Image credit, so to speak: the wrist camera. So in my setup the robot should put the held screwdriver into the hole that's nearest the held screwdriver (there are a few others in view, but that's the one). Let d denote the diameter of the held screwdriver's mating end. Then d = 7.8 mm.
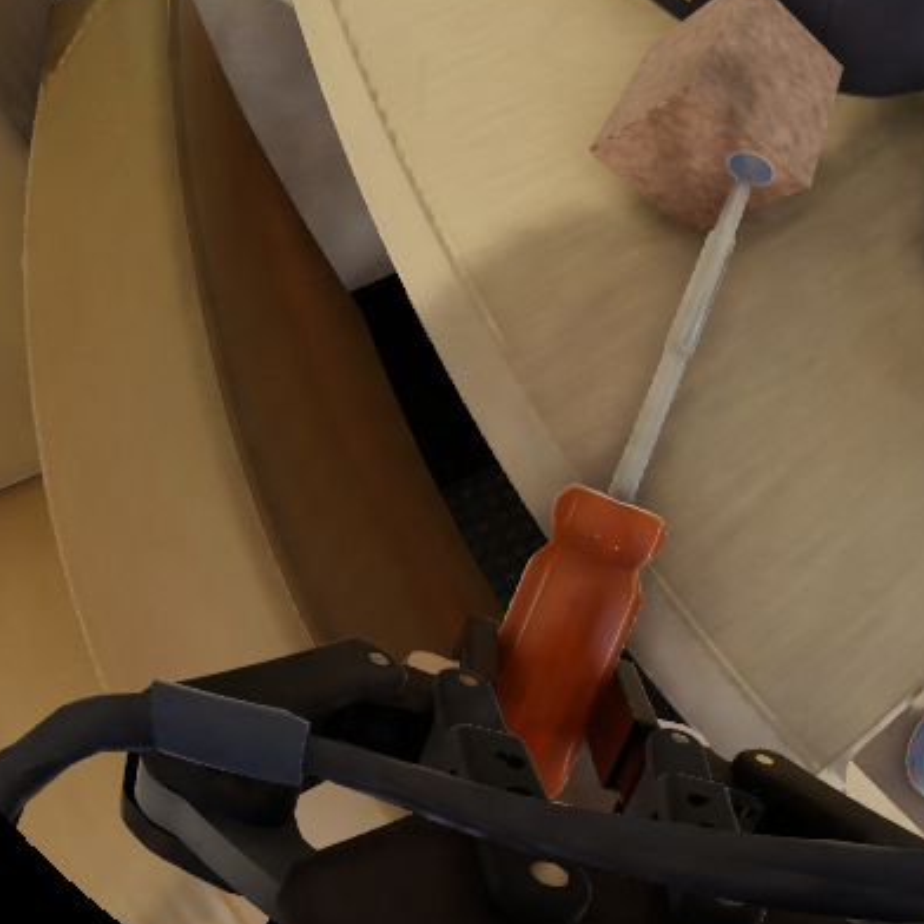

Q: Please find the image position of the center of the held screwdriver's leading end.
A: (746, 173)
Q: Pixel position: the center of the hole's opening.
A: (750, 169)
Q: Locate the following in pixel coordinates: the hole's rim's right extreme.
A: (771, 176)
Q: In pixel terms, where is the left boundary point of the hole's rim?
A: (729, 161)
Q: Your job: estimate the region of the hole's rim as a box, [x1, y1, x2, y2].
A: [728, 153, 772, 183]
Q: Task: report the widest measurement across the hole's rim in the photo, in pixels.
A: 45 px
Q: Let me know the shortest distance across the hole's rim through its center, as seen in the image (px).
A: 28 px
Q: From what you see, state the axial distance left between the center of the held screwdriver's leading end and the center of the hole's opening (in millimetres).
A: 0.7 mm
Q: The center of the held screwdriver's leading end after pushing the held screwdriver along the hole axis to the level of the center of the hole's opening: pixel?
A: (747, 171)
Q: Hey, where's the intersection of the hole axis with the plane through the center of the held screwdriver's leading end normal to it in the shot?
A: (749, 170)
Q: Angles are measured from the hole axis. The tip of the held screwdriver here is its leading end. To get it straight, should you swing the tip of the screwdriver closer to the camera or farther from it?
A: farther
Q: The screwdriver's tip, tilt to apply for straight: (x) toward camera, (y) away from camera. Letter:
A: y
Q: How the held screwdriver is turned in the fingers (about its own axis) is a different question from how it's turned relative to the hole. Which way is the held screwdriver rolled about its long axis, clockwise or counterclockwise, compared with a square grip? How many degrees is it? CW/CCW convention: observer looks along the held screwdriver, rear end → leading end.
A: Unclear from this view: probably between 39 degrees clockwise and 5 degrees clockwise. I'd look again from closer, or from another side.
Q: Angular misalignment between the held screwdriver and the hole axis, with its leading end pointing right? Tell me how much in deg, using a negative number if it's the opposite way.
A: 1
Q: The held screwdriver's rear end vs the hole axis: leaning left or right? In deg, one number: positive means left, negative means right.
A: 1
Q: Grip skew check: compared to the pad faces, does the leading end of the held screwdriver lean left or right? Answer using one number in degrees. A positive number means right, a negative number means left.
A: 1
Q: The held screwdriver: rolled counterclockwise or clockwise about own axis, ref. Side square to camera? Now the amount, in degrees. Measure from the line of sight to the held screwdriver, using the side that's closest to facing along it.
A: Unclear from this view: somewhere between 43 degrees clockwise and 9 degrees clockwise. I'd look again from closer, or from another side.
